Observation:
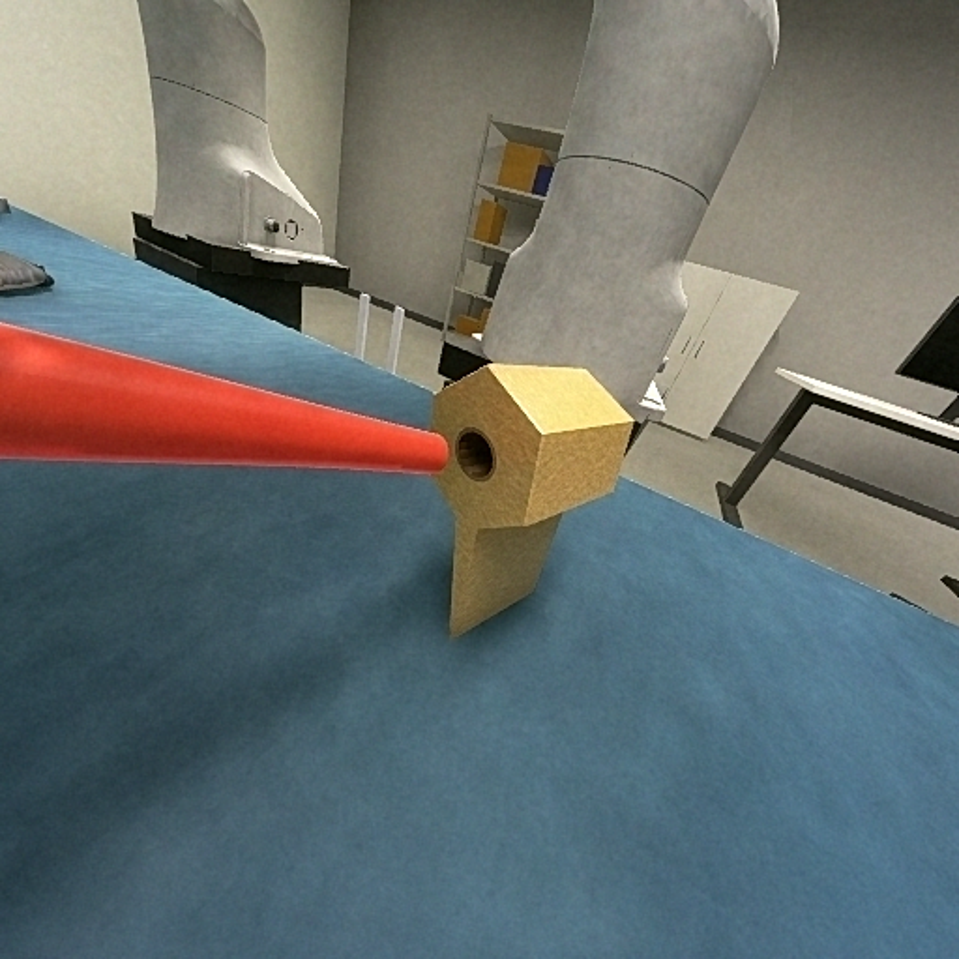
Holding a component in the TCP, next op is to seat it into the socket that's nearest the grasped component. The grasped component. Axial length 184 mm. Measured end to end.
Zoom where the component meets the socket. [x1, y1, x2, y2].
[230, 280, 570, 620]
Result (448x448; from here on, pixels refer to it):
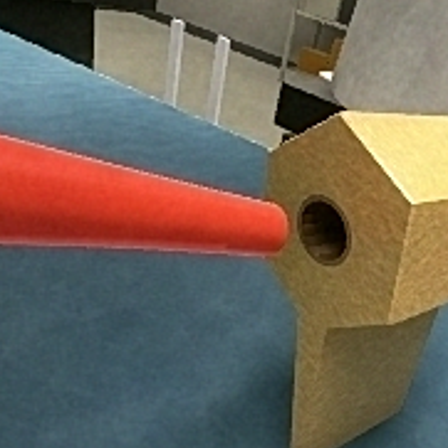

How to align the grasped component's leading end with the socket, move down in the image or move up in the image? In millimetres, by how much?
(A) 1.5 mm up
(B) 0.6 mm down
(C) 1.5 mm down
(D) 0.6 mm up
C

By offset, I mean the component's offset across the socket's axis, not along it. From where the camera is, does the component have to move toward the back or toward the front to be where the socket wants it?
back

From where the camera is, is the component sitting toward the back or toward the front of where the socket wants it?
front

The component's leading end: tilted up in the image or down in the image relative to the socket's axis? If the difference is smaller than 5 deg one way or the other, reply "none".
down

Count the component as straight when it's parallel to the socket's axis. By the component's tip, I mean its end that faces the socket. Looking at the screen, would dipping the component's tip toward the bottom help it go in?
No

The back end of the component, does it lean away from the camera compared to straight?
No

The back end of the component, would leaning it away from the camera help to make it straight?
Yes
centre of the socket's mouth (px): (322, 230)
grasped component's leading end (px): (269, 230)
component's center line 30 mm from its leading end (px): (60, 198)
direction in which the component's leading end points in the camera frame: [0.62, 0.06, 0.78]
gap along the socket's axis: 11.7 mm
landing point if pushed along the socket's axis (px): (325, 221)
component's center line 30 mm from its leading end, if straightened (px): (49, 263)
